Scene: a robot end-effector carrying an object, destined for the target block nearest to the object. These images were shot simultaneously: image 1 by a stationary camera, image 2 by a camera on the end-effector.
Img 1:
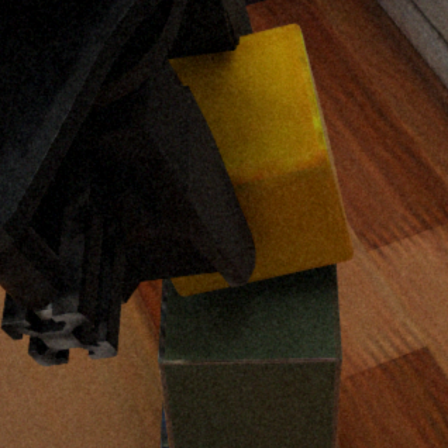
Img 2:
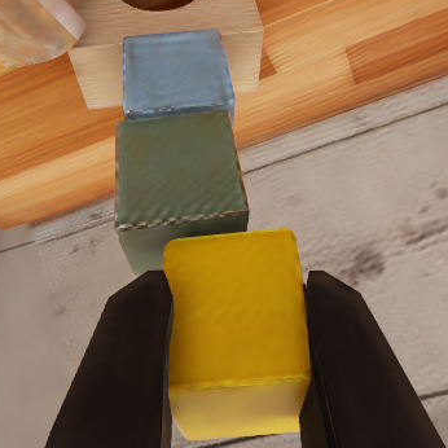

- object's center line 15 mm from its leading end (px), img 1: (237, 161)
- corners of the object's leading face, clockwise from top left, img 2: (164, 237), (293, 224), (296, 290), (187, 301)
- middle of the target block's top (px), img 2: (186, 246)
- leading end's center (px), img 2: (235, 266)
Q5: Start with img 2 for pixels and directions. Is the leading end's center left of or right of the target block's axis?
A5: right
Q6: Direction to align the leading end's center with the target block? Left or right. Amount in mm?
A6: left, 11 mm
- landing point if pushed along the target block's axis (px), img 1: (256, 233)
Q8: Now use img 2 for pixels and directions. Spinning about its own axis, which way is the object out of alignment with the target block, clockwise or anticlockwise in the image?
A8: It's out anticlockwise.
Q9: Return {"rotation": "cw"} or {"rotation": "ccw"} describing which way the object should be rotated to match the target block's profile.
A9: {"rotation": "cw"}
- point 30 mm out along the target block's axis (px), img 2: (200, 396)
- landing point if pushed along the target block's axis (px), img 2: (231, 242)
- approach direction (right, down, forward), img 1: [0.04, 0.69, 0.73]
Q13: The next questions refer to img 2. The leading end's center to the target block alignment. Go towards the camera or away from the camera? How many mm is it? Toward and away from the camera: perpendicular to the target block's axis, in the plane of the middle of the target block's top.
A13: towards, 2 mm
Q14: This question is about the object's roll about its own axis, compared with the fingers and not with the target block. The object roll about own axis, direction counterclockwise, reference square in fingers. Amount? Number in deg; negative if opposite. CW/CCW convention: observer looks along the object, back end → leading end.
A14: 8
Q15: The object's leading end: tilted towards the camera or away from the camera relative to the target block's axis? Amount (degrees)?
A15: away, 11°
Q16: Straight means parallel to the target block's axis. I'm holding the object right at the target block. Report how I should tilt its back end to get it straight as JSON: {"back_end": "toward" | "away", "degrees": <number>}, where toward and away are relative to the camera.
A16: {"back_end": "away", "degrees": 11}
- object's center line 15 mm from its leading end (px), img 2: (238, 333)
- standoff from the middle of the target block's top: 6 mm
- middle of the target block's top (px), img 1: (249, 286)
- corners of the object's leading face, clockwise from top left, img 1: (164, 164), (326, 126), (356, 263), (180, 302)
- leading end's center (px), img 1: (256, 211)
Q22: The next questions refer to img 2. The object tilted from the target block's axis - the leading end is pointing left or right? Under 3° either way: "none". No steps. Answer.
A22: right
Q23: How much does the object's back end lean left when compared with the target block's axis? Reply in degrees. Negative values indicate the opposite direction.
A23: 7
